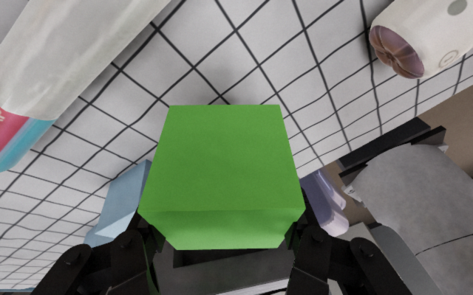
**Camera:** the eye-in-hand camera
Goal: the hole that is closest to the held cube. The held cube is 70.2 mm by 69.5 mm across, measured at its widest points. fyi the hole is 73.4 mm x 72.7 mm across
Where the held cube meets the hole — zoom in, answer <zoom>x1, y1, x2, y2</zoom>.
<zoom>90, 95, 290, 295</zoom>
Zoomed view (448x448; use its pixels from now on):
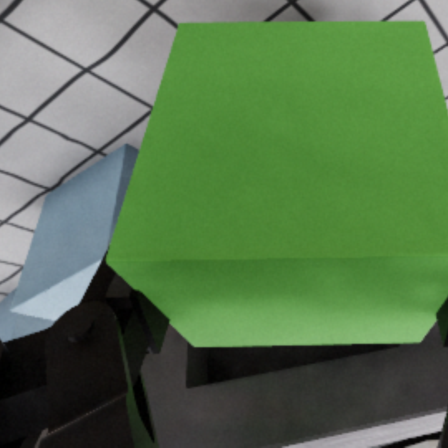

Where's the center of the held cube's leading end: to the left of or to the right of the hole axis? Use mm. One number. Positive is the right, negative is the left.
10.3

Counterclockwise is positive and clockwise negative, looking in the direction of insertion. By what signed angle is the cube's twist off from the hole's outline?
-9°

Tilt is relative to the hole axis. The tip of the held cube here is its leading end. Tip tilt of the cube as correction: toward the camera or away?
As correction, the tip should be tilted 4° toward the camera.

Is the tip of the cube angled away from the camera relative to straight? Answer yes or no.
yes
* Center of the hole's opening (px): (285, 265)
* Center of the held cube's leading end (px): (308, 238)
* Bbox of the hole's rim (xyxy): [185, 177, 401, 389]
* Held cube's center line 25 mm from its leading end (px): (306, 205)
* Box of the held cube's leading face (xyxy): [193, 157, 421, 348]
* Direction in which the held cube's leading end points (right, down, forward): [-0.01, 0.63, 0.77]
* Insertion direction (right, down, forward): [0.01, 0.69, 0.73]
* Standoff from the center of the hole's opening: 21.7 mm
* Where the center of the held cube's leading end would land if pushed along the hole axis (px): (311, 265)
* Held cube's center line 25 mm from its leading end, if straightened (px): (305, 200)
